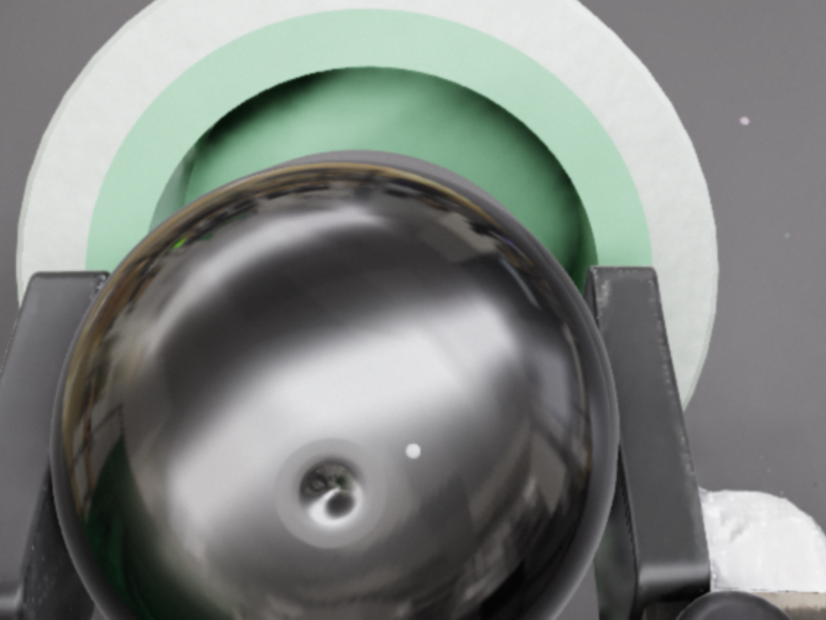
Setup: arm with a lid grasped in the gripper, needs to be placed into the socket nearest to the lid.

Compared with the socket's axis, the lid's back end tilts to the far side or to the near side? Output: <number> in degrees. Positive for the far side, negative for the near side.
-12
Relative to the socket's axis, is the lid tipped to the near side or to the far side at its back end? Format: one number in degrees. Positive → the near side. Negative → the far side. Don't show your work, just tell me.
12
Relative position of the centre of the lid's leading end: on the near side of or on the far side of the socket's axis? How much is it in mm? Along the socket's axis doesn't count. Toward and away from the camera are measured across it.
Far side, 7.7 mm
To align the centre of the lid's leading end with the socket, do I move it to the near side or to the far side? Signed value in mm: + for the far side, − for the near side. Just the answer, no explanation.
-7.7
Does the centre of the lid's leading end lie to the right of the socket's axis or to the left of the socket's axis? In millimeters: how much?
Left, 0.4 mm
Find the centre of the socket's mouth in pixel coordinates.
[373, 292]
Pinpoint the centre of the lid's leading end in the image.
[358, 367]
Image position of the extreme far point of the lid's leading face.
[322, 580]
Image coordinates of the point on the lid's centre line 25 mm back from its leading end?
[348, 413]
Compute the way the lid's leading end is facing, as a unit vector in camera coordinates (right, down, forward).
[-0.09, -0.05, 0.99]
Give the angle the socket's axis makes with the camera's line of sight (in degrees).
19 degrees
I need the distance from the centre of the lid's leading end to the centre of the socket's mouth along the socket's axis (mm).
6.5 mm
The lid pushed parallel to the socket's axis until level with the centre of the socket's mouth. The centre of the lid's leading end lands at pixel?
[361, 348]
